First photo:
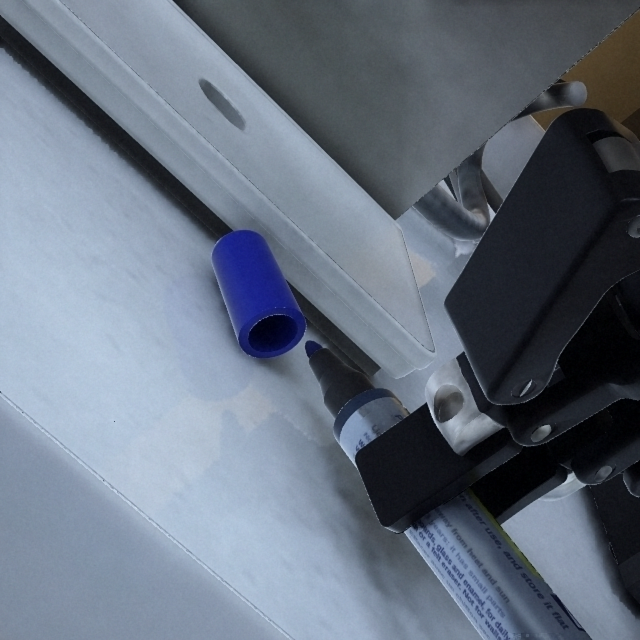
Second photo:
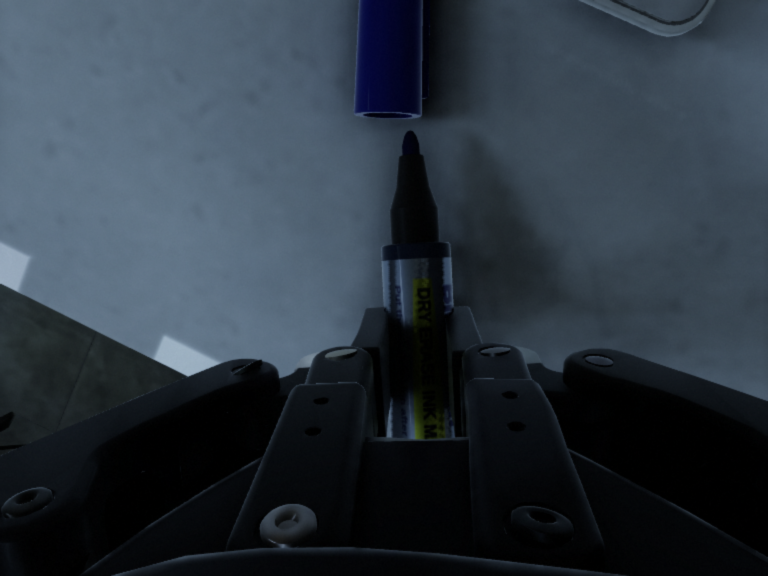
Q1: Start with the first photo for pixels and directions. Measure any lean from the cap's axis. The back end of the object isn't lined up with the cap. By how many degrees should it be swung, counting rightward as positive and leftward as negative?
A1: -11°

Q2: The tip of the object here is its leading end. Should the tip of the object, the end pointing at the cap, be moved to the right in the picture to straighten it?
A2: Yes

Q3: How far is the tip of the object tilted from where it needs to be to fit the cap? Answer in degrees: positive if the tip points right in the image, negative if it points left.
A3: -11°

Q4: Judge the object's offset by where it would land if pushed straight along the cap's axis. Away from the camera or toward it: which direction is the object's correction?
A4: Toward the camera.

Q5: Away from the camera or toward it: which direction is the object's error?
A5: Away from the camera.

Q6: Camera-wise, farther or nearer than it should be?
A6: Farther

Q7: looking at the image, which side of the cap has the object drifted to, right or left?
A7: right
